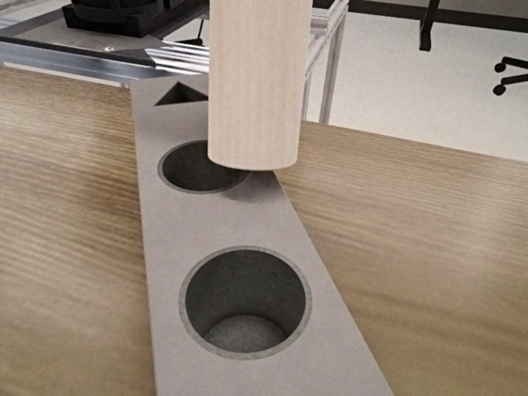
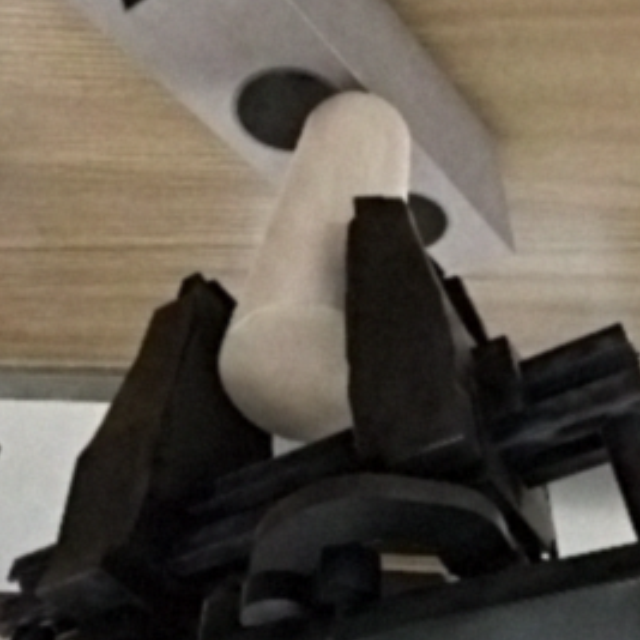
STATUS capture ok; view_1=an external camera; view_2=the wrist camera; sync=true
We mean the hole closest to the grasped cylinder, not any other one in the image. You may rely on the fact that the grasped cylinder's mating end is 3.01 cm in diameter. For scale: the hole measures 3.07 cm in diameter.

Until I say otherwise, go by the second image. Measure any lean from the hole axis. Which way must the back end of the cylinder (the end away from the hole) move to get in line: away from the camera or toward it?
Away from the camera
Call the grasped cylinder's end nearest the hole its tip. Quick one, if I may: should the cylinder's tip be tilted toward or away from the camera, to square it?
Toward
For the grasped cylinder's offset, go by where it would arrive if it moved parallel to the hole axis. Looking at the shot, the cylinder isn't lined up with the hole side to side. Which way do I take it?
Left
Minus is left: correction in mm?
-19.3 mm
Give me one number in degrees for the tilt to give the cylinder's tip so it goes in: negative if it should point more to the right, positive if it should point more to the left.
+6°
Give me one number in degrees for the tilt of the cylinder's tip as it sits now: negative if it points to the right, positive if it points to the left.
-6°
